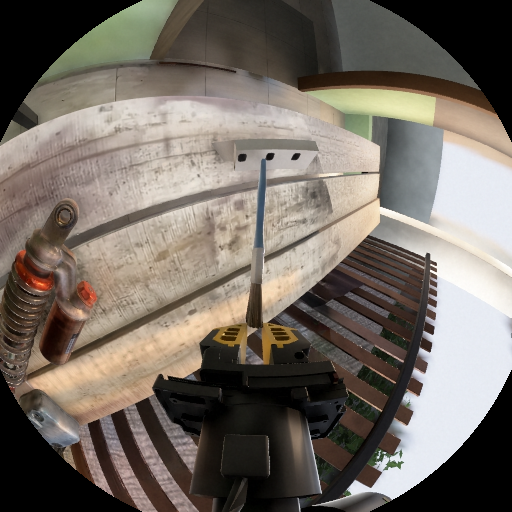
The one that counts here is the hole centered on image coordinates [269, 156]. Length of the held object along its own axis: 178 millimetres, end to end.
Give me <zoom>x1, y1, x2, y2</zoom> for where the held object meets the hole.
<zoom>210, 100, 310, 200</zoom>
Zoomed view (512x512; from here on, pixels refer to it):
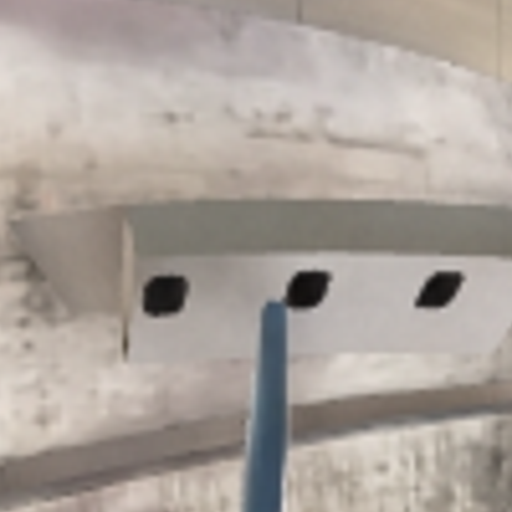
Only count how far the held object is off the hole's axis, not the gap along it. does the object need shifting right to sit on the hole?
yes
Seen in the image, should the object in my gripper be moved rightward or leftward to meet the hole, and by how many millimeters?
Rightward, 8 mm
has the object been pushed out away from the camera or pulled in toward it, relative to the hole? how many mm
pulled in toward the camera, 13 mm
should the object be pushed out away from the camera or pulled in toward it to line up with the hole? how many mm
pushed out away from the camera, 13 mm
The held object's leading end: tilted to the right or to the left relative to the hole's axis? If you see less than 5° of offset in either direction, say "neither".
Right
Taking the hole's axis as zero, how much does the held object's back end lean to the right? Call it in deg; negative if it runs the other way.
-12
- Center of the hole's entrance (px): (307, 290)
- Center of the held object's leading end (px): (274, 301)
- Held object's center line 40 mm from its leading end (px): (265, 460)
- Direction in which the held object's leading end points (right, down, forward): [0.06, -0.99, 0.10]
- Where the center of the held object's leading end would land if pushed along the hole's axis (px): (267, 266)
